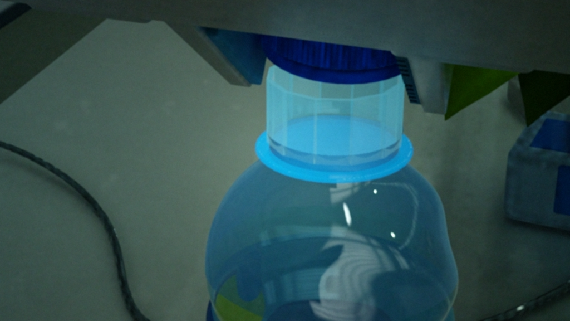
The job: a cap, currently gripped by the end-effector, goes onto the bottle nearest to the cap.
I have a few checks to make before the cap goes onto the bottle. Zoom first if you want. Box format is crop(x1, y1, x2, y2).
crop(200, 0, 480, 280)
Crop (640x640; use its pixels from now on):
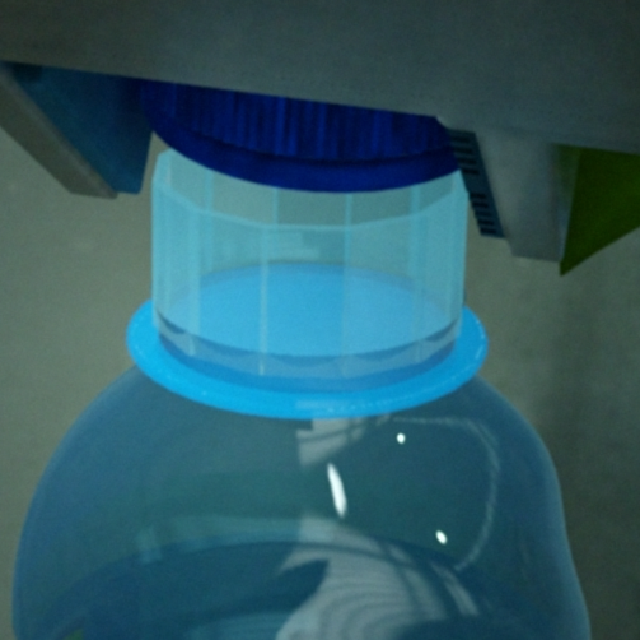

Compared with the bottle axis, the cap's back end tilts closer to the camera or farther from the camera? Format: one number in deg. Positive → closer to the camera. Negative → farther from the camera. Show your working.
If it were straight, the cap would be seen about 71° from end-on
It's seen about 64° from end-on
Its back end leans 71 - 64 = 7° closer to the camera, so its bottom points farther from the camera
=> 7

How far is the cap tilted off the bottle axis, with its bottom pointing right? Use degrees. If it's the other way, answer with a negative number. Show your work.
Bottom at (320, 111)
10 mm back along its center line: (326, 29)
If it were straight, that would be at (322, 25)
The difference has a component of 3.8 px right
At about 9.03 px/mm, that's 3.8 / 9.03 = 0.4 mm
Its back end leans asin(0.4 / 10) = 2° that way, so its bottom points left
=> -2

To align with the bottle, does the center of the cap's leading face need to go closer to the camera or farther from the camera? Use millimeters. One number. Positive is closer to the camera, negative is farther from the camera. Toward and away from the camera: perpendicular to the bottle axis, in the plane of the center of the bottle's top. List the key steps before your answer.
Bottom at (320, 111), bottle at (310, 172)
Gap along the axis ≈ 5.5 mm
Pushed straight on, it lands at (318, 157)
Its miss has a component of 15.0 px farther from the camera
Scale that way ≈ 3.05 px/mm
Offset = 15.0 / 3.05 = 4.9 mm
=> 4.9
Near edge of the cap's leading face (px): (317, 196)
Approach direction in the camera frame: [0.00, 0.91, 0.42]
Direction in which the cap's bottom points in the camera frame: [-0.04, 0.84, 0.53]
